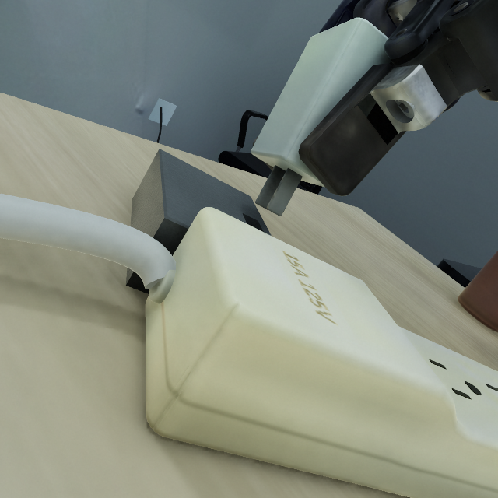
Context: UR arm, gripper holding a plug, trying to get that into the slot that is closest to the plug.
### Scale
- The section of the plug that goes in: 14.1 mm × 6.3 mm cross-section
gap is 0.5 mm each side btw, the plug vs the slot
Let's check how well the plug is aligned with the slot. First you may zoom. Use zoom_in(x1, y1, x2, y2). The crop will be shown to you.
zoom_in(220, 70, 410, 260)
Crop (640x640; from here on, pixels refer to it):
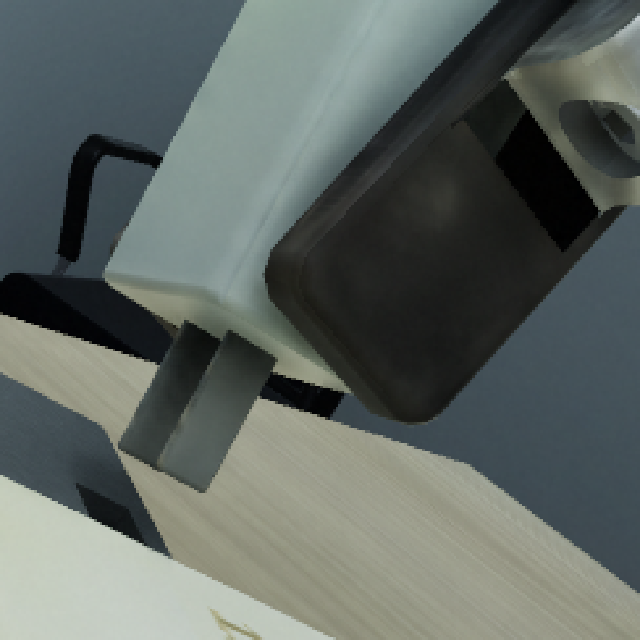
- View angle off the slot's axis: 75°

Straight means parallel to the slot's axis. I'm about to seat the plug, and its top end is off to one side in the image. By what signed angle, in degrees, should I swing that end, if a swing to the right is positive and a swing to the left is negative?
5°

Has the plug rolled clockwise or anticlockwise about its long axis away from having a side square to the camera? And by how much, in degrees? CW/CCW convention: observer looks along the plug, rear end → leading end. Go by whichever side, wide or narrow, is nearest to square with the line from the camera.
Anticlockwise, 22°

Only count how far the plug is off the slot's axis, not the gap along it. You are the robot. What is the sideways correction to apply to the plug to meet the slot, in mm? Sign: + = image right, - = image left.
-1 mm

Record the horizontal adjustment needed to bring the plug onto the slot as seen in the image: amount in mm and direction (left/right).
1 mm left

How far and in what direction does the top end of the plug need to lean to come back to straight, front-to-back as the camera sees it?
14° toward the camera
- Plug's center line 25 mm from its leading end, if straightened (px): [291, 268]
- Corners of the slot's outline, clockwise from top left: [73, 481], [127, 508], [158, 568], [100, 540]
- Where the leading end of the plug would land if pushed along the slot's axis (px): [121, 528]
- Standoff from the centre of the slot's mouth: 8 mm
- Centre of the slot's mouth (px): [114, 523]
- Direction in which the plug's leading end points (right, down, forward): [-0.48, 0.88, 0.08]
